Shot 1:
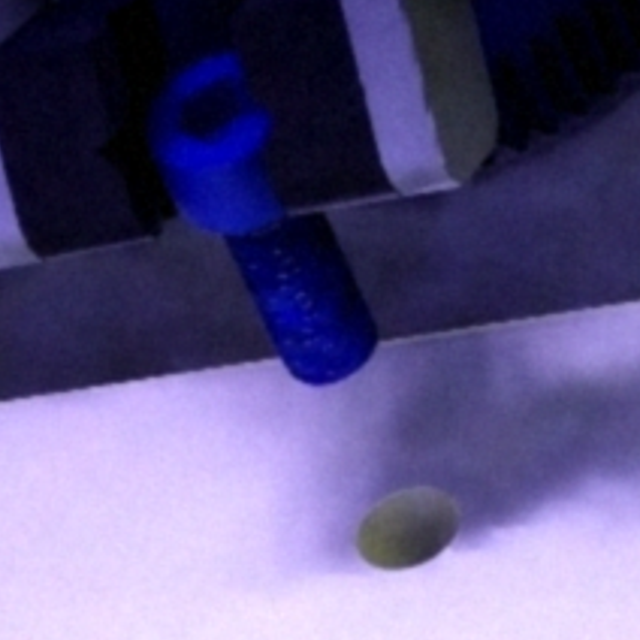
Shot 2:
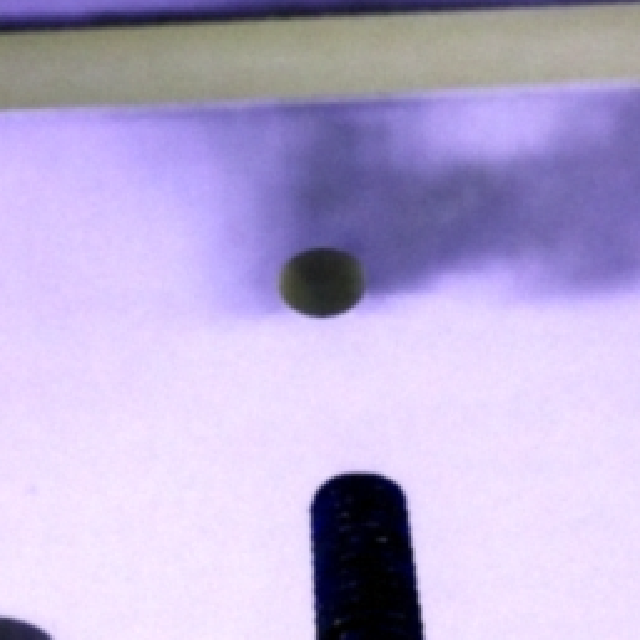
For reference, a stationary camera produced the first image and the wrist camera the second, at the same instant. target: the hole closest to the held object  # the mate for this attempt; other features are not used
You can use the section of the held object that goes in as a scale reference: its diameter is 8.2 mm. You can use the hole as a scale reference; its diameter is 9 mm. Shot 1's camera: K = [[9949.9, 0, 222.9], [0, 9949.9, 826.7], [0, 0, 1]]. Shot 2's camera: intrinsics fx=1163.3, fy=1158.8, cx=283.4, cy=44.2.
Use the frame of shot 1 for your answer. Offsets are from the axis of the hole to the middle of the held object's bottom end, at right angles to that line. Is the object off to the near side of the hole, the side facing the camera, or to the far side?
near

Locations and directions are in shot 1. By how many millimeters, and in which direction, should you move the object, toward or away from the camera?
3.3 mm away from the camera
